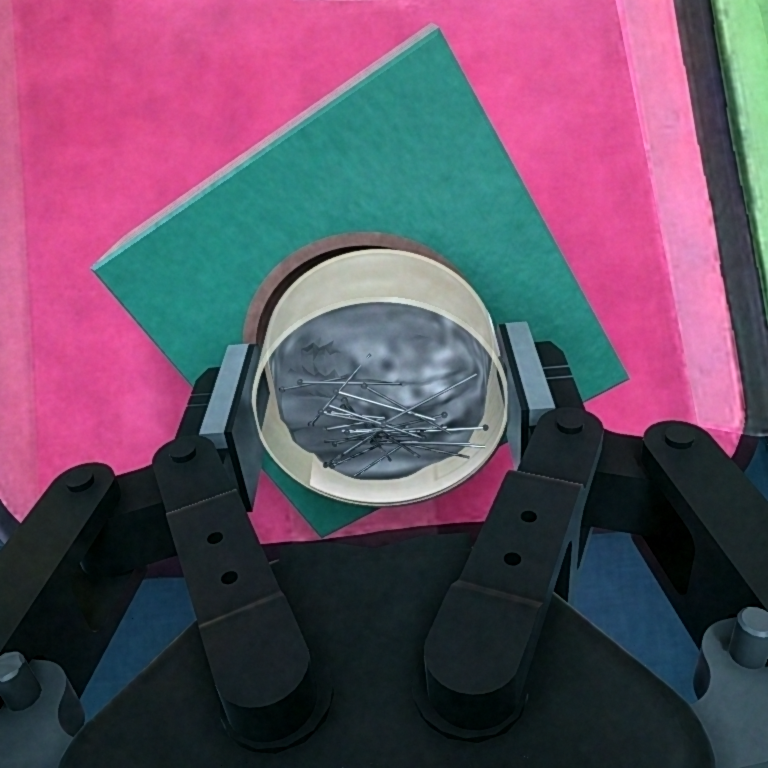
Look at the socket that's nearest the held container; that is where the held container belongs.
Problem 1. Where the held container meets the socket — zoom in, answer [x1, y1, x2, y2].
[170, 140, 590, 560]
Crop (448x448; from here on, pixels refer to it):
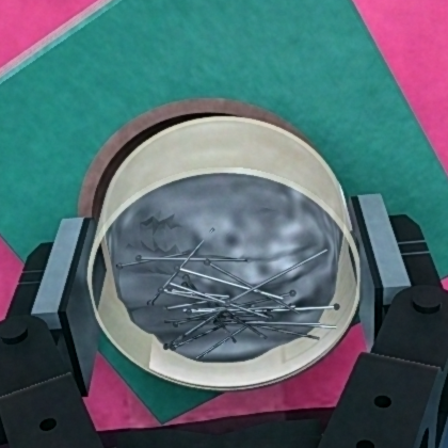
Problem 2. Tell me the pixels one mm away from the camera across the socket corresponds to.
3.6
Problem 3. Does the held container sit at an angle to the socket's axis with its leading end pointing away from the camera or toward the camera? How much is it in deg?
toward, 6°
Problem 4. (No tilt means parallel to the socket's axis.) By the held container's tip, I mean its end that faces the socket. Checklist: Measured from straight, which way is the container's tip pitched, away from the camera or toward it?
The tip is pitched 6° toward the camera.
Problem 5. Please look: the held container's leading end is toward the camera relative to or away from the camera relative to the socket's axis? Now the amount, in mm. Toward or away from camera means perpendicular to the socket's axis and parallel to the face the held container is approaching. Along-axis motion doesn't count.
toward, 5.3 mm
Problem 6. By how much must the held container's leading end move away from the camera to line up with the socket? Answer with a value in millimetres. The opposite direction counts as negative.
5.3
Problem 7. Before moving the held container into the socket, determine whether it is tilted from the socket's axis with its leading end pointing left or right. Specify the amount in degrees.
0°
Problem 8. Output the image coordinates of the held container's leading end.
[224, 228]
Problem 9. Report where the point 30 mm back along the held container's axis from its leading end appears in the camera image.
[224, 305]
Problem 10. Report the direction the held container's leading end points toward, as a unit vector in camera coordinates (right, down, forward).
[0.00, -0.56, 0.83]
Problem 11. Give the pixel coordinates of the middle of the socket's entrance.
[209, 227]
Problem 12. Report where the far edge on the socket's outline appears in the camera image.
[207, 327]
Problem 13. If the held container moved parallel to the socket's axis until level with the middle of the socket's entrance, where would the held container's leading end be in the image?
[224, 208]
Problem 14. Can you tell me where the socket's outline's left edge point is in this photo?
[91, 224]
